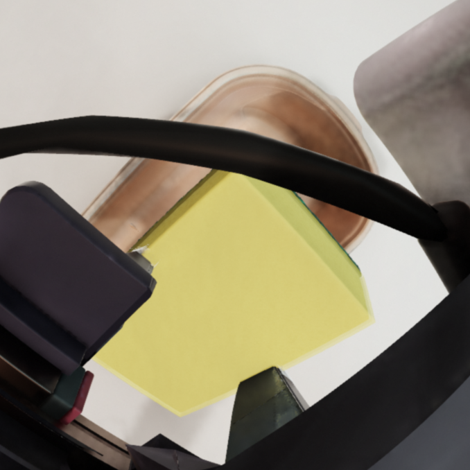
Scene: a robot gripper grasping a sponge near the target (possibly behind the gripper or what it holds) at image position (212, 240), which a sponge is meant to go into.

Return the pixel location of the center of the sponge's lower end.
[212, 278]
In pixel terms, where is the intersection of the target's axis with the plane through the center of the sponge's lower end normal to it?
[213, 254]
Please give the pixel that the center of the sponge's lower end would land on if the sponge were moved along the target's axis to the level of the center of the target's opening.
[211, 260]
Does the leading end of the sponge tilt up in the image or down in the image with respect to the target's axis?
up
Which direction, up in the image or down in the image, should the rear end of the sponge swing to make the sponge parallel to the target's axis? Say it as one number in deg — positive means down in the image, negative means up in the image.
-19
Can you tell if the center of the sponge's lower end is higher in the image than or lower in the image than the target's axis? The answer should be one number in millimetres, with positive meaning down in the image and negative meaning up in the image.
10.6
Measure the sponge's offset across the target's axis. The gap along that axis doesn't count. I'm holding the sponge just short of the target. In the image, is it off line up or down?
down
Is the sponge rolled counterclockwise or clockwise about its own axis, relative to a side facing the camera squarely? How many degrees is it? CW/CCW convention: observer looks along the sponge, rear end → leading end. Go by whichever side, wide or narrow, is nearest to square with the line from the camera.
clockwise, 32 degrees
